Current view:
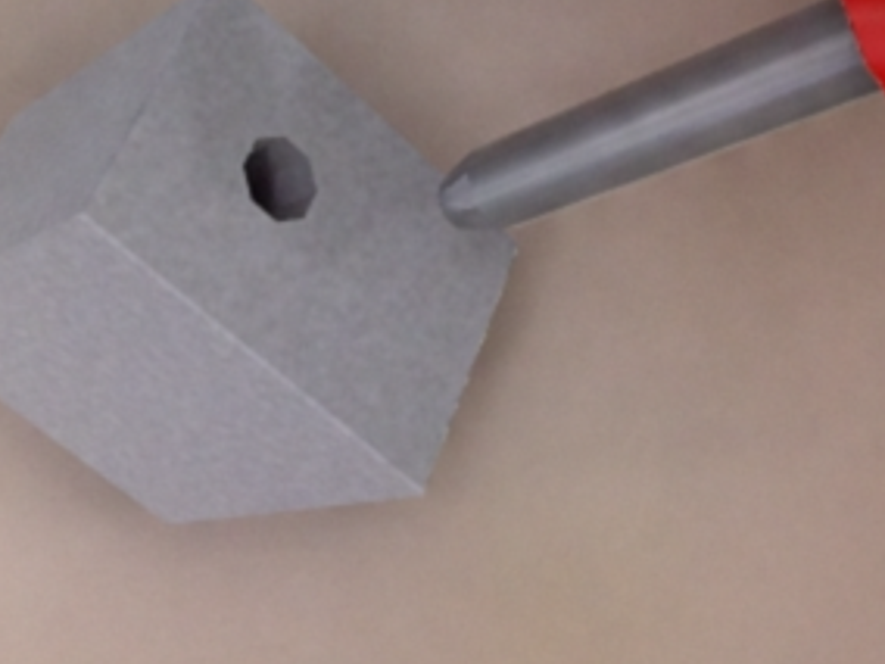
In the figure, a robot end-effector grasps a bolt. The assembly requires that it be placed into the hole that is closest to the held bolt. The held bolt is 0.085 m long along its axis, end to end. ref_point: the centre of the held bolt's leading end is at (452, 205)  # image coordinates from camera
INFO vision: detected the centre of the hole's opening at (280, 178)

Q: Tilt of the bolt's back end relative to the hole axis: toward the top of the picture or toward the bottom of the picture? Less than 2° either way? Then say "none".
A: none
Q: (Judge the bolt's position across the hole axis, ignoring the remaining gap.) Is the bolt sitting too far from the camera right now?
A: Yes
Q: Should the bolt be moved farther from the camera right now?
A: No
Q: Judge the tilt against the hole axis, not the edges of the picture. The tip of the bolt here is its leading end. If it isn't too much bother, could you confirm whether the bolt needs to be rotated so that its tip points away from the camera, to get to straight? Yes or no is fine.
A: Yes
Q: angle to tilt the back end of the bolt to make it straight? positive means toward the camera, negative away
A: +11°
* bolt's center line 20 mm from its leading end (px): (637, 131)
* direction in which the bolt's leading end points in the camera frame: [-0.64, 0.30, 0.71]
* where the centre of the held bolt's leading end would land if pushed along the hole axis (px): (334, 247)
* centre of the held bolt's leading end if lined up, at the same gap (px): (394, 128)
